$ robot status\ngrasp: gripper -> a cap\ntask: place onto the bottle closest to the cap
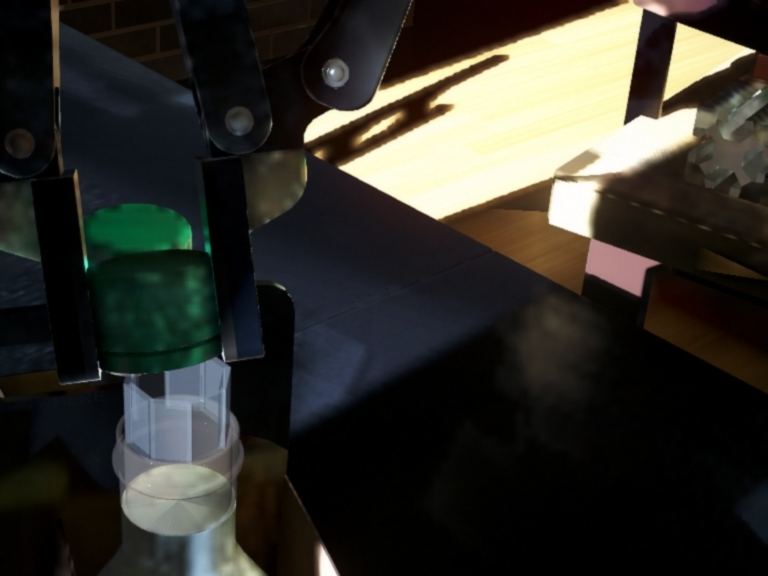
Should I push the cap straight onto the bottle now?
Not yet. Swing the cap's back end 6 deg right and 17 deg towards the camera, pivoting on its bottom. Move the cap 3.0 mm right. Then slide it straight on.
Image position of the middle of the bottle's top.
[176, 375]
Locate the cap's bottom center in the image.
[160, 353]
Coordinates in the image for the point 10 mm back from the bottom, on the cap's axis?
[154, 302]
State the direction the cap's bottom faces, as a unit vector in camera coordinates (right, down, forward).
[0.08, 0.97, 0.24]
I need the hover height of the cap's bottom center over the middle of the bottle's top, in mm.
5.6
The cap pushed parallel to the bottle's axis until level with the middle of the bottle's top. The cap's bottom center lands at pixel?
[161, 378]
